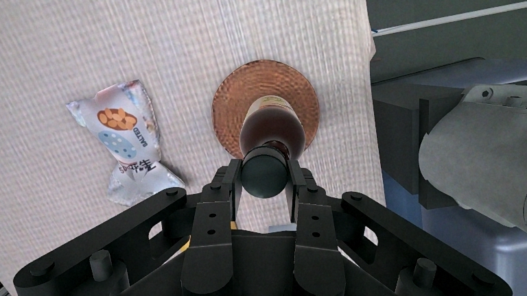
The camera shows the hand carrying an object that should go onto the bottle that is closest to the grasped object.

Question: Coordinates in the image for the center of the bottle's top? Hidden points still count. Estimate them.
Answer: (273, 161)
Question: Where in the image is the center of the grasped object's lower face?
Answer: (264, 166)
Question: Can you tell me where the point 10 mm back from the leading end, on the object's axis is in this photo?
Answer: (264, 172)
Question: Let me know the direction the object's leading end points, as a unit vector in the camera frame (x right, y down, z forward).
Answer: [0.02, -0.31, 0.95]
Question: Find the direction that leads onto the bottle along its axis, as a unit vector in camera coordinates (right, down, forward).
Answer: [0.01, -0.30, 0.95]
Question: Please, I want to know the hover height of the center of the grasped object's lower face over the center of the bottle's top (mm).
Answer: 16.7 mm
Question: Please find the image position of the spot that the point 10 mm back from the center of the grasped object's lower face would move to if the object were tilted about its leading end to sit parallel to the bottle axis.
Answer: (264, 172)
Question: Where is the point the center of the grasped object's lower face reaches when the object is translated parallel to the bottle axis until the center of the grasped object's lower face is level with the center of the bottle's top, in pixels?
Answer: (264, 158)
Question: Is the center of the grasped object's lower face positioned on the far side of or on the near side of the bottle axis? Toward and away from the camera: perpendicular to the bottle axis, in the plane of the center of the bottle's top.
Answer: Near side
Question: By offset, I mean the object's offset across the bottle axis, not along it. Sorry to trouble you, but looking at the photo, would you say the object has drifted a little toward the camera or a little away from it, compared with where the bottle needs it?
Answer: toward
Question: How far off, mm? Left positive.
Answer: 6.5 mm
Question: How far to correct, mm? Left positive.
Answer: -6.5 mm
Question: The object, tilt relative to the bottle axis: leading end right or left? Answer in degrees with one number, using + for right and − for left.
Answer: 0
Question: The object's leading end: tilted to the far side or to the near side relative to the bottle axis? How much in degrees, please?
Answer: Near side, 1°
